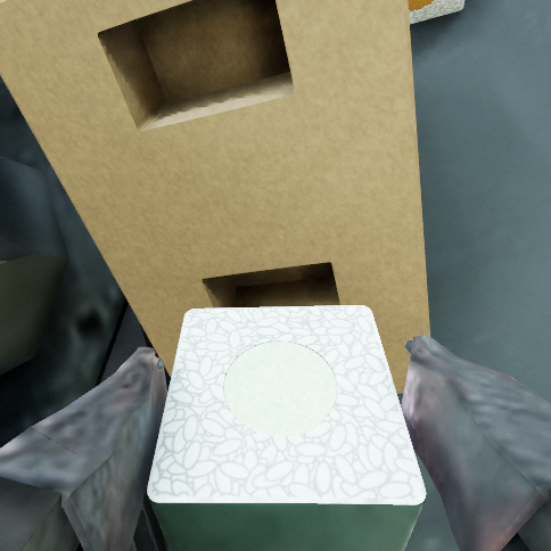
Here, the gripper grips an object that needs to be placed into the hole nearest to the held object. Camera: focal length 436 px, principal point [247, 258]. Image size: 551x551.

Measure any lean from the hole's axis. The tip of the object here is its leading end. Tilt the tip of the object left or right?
Right
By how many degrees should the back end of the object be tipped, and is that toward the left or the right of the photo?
7°, toward the left.
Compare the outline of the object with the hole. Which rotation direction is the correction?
Counterclockwise
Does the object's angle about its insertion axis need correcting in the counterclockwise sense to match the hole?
Yes.
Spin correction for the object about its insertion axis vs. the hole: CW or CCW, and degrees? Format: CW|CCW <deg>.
CCW 13
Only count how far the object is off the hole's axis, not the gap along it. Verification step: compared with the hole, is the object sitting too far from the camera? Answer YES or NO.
NO
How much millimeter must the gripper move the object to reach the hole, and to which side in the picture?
3 mm to the left
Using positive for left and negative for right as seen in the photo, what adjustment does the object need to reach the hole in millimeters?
+3 mm
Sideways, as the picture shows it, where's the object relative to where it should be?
Too far right
